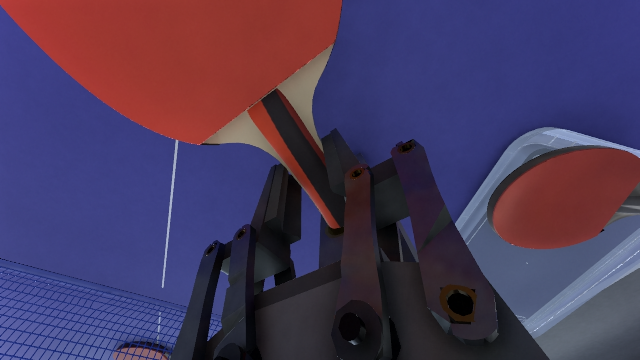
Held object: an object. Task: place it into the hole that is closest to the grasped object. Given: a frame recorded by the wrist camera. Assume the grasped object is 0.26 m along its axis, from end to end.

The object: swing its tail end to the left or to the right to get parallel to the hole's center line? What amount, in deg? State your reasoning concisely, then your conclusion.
Leading end at (346, 214)
50 mm back along its center line: (312, 167)
If it were straight, that would be at (310, 167)
The difference has a component of 1.6 px to the right
At about 1.41 px/mm, that's 1.6 / 1.41 = 1.1 mm
Its tail end leans asin(1.1 / 50) = 1° that way, so its leading end points to the left
Answer: left, 1°
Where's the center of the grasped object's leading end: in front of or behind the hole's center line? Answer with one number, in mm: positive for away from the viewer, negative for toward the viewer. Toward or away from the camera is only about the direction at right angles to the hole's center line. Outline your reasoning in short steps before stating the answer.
Leading end at (346, 214), hole at (346, 219)
Gap along the axis ≈ 4.8 mm
Pushed straight in, it lands at (350, 218)
Its miss has a component of 1.0 px toward the viewer
Scale that way ≈ 0.7 px/mm
Offset = 1.0 / 0.7 = 1.4 mm
Answer: -1.4
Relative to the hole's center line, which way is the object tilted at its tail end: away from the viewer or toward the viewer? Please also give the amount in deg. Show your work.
If it were straight, the object would be seen about 57° from end-on
It's seen about 53° from end-on
Its tail end leans 57 - 53 = 4° toward the viewer, so its leading end points away from the viewer
Answer: toward, 4°
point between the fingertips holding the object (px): (310, 161)
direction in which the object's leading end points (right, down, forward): [0.54, 0.73, 0.41]
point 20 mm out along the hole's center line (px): (333, 202)
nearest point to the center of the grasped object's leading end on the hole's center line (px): (343, 215)
